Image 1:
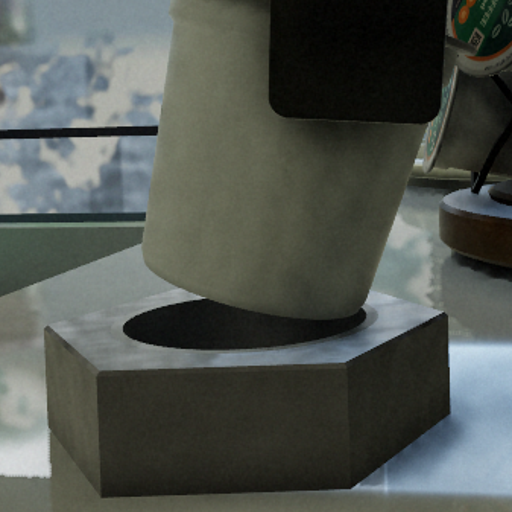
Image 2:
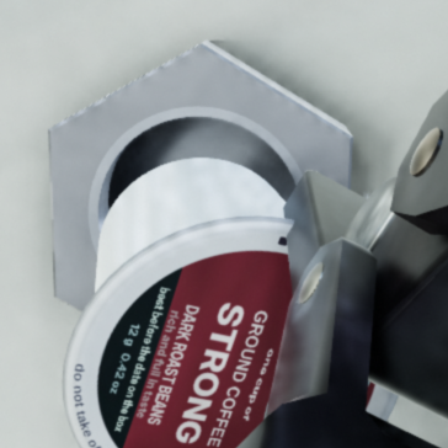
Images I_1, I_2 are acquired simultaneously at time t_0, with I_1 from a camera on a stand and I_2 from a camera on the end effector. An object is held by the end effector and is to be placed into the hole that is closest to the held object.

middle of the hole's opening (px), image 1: (246, 318)
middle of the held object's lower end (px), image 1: (252, 281)
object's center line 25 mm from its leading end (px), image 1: (290, 130)
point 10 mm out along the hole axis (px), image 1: (244, 257)
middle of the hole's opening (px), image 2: (200, 219)
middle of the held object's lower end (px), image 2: (196, 246)
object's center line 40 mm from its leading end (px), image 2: (237, 362)
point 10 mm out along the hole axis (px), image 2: (197, 231)
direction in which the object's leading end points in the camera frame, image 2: [-0.23, -0.42, 0.88]
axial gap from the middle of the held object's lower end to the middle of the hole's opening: 7 mm
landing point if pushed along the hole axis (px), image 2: (198, 237)
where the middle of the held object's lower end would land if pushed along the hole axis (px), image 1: (254, 322)
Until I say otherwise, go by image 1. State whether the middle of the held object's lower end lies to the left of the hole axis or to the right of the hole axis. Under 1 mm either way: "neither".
right
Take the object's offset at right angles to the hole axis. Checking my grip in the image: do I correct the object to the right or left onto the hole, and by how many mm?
Left, 1 mm
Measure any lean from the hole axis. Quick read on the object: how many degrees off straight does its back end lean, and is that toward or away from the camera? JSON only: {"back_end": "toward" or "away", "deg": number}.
{"back_end": "toward", "deg": 5}
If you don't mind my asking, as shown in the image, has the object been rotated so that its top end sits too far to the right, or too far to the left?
Its top end sits 15° too far to the right.
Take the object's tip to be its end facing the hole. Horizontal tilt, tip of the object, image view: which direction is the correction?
Right
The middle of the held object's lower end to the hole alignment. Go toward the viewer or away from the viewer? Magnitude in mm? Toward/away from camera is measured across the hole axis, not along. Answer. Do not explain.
away, 4 mm
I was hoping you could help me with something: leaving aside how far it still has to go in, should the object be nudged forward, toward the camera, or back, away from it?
back
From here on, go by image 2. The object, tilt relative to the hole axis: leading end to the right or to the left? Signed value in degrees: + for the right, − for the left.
-12
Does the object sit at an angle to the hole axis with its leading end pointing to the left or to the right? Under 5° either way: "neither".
left
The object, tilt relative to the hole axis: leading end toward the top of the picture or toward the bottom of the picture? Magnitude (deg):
up, 11°
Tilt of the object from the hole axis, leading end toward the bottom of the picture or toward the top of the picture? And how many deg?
up, 11°
